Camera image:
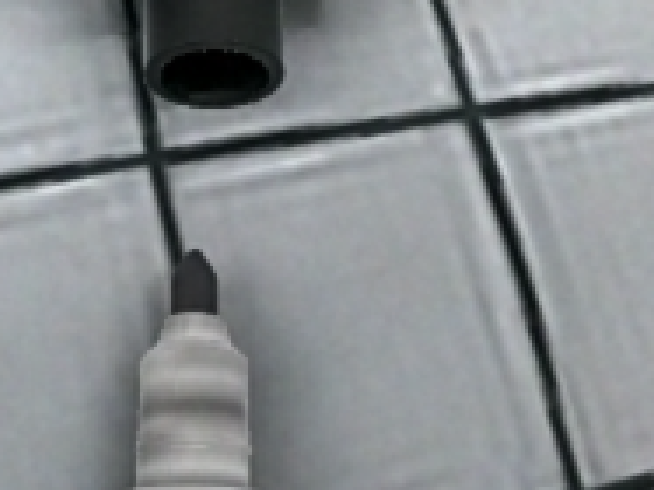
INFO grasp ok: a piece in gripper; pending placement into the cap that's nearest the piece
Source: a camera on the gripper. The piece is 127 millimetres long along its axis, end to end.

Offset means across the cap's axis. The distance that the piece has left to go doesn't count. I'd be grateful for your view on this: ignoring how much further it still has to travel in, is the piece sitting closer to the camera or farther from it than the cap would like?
farther
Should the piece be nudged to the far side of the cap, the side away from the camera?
No
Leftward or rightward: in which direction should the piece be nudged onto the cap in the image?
Rightward
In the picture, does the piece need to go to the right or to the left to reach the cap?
It needs to go to the right.
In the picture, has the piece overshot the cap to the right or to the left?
It has overshot to the left.
